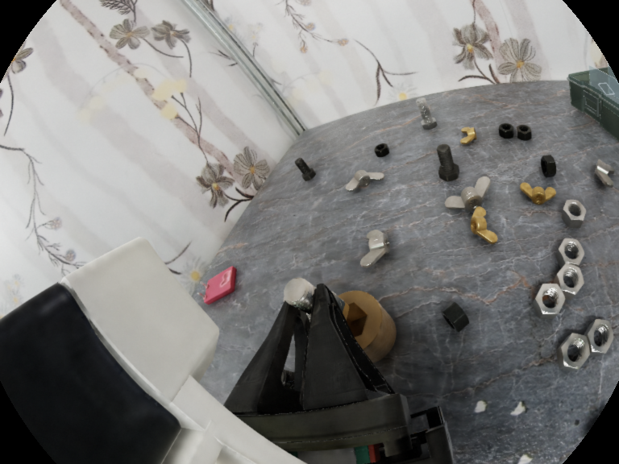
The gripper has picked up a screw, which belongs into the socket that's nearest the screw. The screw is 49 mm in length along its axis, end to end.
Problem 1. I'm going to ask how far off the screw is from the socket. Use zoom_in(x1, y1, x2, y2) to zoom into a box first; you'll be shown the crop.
zoom_in(240, 240, 380, 380)
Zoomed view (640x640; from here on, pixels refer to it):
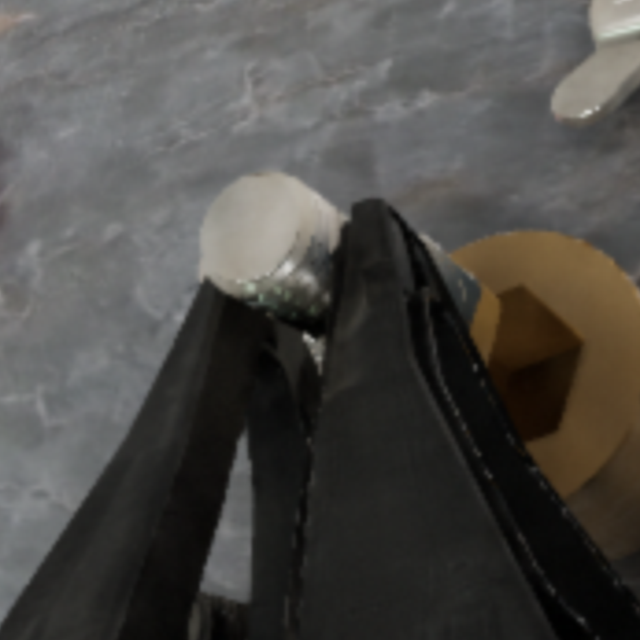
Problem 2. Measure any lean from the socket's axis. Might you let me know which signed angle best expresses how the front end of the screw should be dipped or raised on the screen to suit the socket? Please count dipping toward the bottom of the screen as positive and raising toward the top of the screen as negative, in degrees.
+2°
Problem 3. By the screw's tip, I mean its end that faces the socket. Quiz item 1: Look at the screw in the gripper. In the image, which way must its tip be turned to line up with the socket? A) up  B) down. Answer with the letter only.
B
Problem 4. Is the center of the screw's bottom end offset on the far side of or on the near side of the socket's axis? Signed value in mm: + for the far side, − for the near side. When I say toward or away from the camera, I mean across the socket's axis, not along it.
4.4
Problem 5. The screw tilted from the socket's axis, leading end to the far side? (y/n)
Yes
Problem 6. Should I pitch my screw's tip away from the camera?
No.
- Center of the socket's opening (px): (496, 372)
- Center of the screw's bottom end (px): (421, 335)
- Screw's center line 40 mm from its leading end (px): (288, 252)
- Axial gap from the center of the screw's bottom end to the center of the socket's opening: 16.6 mm
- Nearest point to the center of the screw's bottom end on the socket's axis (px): (449, 337)
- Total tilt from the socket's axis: 8°
